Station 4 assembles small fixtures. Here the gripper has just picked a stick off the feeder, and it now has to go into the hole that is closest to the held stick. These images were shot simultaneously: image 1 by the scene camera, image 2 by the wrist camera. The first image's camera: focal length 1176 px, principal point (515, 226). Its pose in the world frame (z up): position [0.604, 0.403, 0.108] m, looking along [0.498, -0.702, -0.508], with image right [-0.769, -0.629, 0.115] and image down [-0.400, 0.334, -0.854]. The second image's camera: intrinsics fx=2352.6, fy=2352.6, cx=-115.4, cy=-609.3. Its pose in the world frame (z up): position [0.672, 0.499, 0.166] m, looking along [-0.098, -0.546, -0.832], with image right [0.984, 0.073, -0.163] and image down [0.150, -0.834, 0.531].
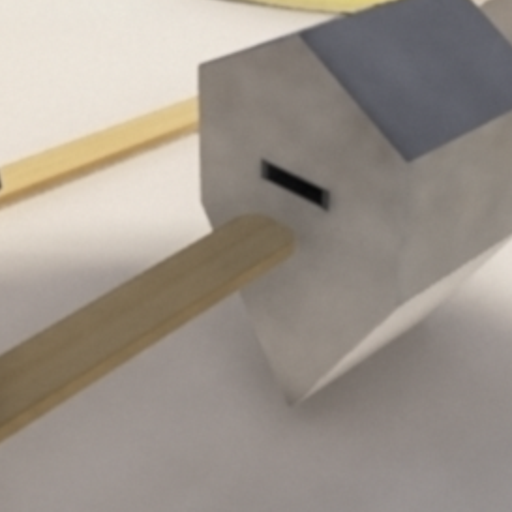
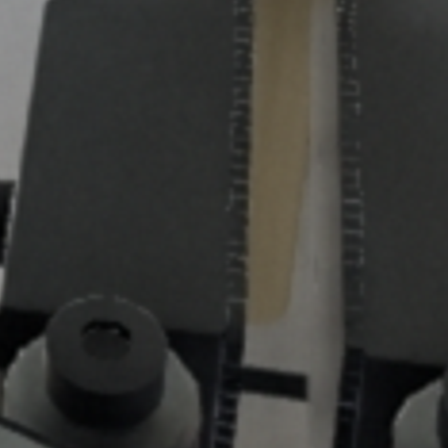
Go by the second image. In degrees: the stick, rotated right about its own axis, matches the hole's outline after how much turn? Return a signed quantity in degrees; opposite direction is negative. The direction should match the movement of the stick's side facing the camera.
-2
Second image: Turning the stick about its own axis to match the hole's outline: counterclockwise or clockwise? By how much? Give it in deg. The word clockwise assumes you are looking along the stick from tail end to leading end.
2° clockwise
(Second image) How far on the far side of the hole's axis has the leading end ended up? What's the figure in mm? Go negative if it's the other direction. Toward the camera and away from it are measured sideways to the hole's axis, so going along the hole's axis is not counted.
0.3
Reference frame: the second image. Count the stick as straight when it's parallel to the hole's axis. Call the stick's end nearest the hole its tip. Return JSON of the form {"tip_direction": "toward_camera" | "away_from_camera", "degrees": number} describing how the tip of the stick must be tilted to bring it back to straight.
{"tip_direction": "away_from_camera", "degrees": 5}
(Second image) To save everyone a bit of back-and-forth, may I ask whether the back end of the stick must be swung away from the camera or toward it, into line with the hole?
Toward
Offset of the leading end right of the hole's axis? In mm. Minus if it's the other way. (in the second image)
-5.0
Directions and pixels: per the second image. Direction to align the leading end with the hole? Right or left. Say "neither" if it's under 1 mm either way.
right
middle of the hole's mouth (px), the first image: (294, 184)
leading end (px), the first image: (278, 227)
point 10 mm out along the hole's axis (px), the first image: (233, 213)
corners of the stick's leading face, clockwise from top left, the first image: (253, 209), (303, 233), (304, 245), (254, 220)
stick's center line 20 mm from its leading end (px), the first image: (142, 310)
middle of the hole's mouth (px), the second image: (285, 385)
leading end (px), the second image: (235, 314)
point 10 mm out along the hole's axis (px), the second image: (295, 312)
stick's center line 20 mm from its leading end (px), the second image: (254, 142)
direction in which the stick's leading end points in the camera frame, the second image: [-0.01, 0.89, 0.46]
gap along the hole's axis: 7.7 mm
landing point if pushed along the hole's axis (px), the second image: (228, 369)
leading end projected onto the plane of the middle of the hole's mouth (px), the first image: (324, 203)
